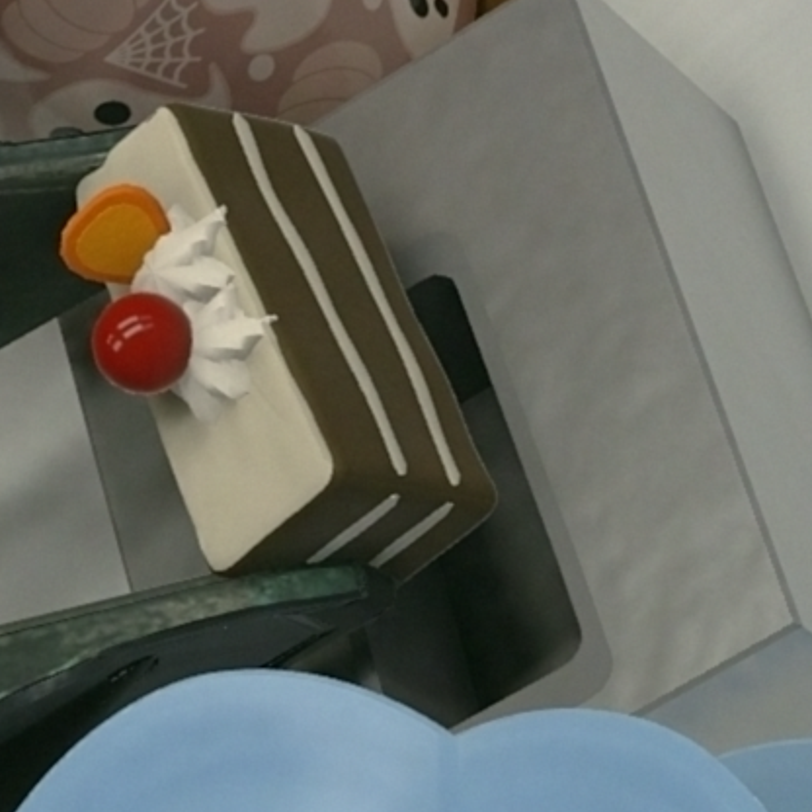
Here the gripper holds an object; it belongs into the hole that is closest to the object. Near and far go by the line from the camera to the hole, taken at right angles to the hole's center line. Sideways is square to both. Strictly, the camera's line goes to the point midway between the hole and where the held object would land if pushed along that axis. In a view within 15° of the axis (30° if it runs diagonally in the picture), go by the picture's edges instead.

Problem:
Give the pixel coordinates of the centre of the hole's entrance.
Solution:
(429, 504)
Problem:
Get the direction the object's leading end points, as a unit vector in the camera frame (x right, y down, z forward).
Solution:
[0.66, 0.12, 0.74]
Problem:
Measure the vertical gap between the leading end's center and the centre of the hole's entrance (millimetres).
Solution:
9.2 mm
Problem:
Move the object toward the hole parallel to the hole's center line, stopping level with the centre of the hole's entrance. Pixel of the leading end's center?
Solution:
(399, 391)
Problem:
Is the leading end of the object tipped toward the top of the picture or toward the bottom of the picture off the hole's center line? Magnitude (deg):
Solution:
Up, 17°
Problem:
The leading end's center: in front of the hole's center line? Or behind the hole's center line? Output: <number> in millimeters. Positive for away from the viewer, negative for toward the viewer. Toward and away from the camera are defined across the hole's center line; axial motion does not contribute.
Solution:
16.6
